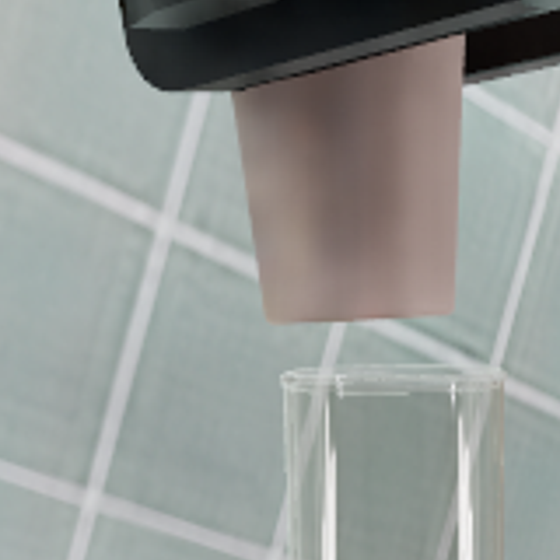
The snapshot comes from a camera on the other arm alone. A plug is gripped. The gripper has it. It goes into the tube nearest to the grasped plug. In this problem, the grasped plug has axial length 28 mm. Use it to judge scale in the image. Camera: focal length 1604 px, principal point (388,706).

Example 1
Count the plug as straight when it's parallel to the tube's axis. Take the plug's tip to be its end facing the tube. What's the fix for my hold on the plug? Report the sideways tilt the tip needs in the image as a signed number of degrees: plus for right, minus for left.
-2°
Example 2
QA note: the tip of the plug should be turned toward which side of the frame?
Left
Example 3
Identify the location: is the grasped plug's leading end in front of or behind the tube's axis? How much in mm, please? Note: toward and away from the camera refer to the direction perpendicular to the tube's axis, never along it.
Unclear from this view: probably between 23 mm in front and 1 mm behind. I'd look again from closer, or from another side.
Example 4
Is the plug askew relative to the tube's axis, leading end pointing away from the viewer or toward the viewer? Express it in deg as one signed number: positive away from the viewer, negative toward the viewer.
-2
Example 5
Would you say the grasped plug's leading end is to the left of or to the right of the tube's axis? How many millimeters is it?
3 mm left
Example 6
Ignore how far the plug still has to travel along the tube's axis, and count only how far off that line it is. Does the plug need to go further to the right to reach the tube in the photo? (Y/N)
Y
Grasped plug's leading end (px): (360,320)
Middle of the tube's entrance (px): (393,371)
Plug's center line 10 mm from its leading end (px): (352,191)
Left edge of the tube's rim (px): (295,373)
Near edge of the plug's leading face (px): (359,320)
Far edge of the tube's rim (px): (392,366)
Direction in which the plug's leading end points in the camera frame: [0.06, 0.97, 0.23]
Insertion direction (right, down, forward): [0.01, 0.97, 0.25]
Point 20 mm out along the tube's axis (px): (390,125)
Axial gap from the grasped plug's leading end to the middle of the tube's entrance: 4 mm
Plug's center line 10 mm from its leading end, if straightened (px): (358,191)
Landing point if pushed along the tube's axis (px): (361,376)
